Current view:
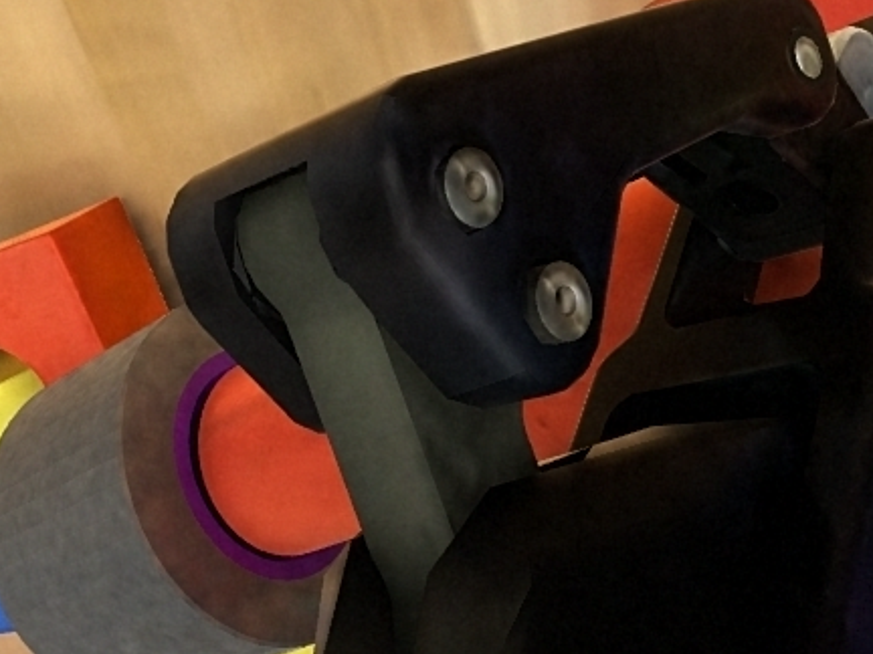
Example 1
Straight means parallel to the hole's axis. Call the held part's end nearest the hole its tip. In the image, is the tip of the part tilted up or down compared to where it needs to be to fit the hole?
up
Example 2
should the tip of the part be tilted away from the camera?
no
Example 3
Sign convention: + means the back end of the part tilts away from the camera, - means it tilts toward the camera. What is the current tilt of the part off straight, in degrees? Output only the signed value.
-3.7
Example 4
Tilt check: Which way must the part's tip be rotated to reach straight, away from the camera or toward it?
The tip must be rotated 3.7° toward the camera.
